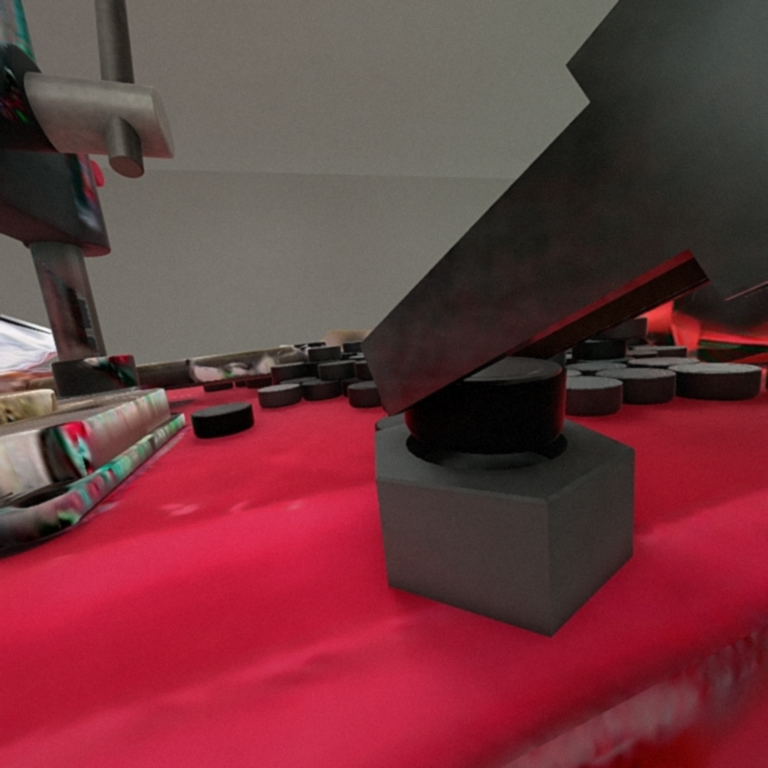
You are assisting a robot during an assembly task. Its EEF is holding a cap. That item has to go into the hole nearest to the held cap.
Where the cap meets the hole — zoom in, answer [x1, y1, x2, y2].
[280, 300, 600, 620]
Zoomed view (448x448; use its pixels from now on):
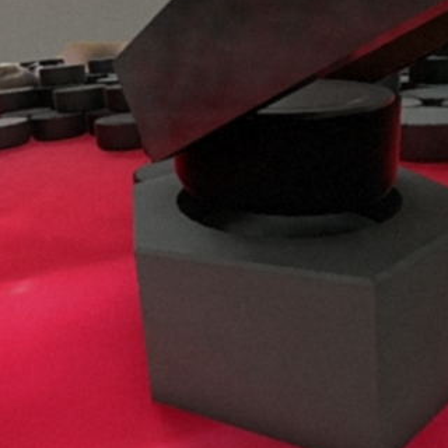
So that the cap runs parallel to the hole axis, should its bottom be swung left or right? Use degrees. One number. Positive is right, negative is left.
3
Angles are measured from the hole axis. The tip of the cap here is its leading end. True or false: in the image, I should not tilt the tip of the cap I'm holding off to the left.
True
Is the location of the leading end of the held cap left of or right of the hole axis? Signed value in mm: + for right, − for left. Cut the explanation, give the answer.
-0.3
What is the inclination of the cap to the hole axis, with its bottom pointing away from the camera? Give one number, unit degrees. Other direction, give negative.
2
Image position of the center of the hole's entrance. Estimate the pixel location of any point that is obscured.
(281, 192)
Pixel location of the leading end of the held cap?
(278, 174)
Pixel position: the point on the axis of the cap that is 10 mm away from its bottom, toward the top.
(278, 116)
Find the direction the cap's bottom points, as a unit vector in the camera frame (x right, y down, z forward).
[0.06, 0.98, 0.20]
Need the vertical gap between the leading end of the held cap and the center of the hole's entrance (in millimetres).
3.2 mm
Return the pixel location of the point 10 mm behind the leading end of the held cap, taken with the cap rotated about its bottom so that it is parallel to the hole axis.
(275, 116)
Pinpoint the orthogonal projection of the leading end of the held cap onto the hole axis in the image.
(280, 174)
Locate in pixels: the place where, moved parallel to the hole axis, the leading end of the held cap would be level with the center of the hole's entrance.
(279, 193)
